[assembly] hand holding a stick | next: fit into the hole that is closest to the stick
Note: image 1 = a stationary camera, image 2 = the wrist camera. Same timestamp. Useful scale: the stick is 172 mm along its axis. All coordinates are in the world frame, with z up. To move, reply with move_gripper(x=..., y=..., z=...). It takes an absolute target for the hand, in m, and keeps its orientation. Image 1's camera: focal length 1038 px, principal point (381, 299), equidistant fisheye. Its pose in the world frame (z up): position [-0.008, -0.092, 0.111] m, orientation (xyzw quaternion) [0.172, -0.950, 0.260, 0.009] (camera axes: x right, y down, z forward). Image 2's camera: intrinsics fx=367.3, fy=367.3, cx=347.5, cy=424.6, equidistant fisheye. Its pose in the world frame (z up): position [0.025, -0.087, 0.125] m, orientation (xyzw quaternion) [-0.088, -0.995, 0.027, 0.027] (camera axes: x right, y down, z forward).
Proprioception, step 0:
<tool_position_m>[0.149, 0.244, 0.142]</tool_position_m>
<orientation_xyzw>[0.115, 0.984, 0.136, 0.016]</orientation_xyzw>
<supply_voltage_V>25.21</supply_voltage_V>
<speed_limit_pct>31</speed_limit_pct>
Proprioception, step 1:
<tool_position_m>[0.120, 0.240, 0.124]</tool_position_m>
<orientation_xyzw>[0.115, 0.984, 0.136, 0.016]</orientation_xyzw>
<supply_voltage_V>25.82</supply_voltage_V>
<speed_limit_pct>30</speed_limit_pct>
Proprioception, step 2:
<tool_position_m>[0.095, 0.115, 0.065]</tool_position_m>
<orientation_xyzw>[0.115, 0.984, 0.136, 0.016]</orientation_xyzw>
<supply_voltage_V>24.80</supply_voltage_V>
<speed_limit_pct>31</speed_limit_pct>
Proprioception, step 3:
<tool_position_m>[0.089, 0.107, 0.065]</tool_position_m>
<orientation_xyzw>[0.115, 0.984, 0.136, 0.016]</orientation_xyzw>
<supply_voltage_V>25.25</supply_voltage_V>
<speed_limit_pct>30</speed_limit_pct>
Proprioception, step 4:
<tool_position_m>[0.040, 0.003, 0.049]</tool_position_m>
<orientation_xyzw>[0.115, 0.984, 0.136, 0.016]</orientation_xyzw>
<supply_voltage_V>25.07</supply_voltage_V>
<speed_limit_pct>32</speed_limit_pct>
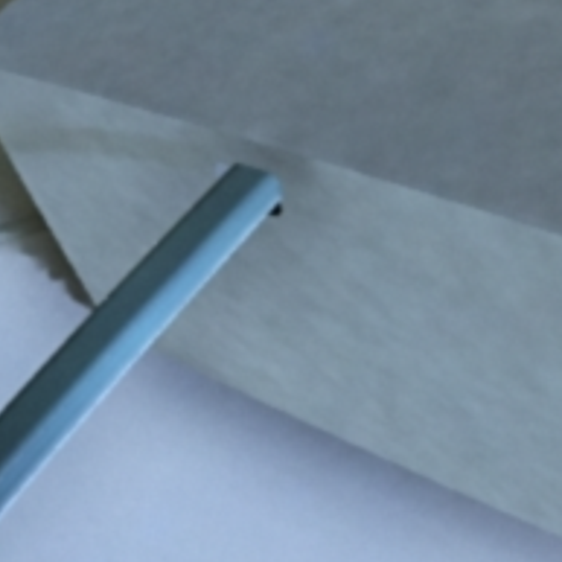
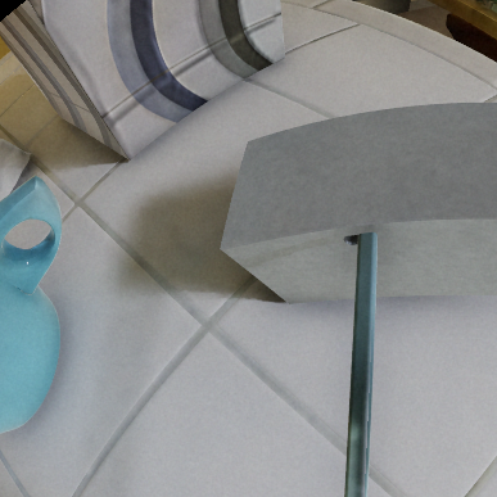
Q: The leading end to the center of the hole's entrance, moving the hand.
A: move_gripper(x=0.042, y=0.001, z=0.044)
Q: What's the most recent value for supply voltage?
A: 25.07 V
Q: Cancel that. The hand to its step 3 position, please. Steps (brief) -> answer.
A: Now at [0.040, 0.003, 0.049]
Move by [0.049, 0.104, 0.016]
x: 0.040 + 0.049 = 0.089
y: 0.003 + 0.104 = 0.107
z: 0.049 + 0.016 = 0.065
Answer: move_gripper(x=0.089, y=0.107, z=0.065)
